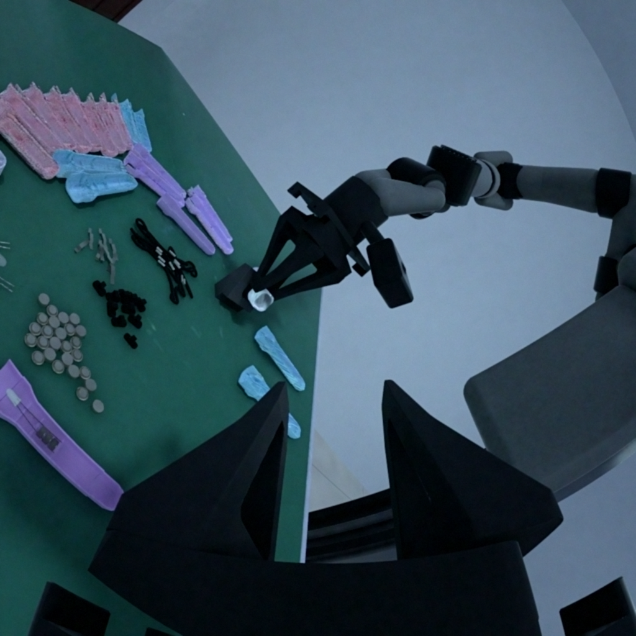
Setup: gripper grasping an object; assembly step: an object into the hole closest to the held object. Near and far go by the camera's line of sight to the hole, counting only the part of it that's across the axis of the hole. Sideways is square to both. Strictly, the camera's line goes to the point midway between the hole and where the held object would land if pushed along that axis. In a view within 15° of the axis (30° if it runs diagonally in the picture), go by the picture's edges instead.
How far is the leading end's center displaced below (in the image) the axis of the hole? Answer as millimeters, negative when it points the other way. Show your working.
Leading end at (256, 292), hole at (251, 292)
Gap along the axis ≈ 10.9 mm
Pushed straight in, it lands at (251, 288)
Its miss has a component of 2.6 px up in the image
Scale that way ≈ 0.96 px/mm
Offset = 2.6 / 0.96 = 2.7 mm
=> -2.7
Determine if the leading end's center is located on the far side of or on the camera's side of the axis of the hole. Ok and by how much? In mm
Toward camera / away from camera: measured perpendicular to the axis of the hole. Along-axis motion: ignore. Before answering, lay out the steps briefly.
Leading end at (256, 292), hole at (251, 292)
Gap along the axis ≈ 10.9 mm
Pushed straight in, it lands at (251, 288)
Its miss has a component of 2.6 px towards the camera
Scale that way ≈ 0.75 px/mm
Offset = 2.6 / 0.75 = 3.5 mm
=> Camera's side, 3.5 mm
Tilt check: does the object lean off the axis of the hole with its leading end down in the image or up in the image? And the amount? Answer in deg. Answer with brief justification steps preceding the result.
Leading end at (256, 292)
10 mm back along its center line: (260, 298)
If it were straight, that would be at (261, 296)
The difference has a component of 1.7 px down in the image
At about 1.01 px/mm, that's 1.7 / 1.01 = 1.7 mm
Its back end leans asin(1.7 / 10) = 10° that way, so its leading end points up in the image
=> Up, 10°
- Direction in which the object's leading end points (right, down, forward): [-0.52, -0.58, 0.63]
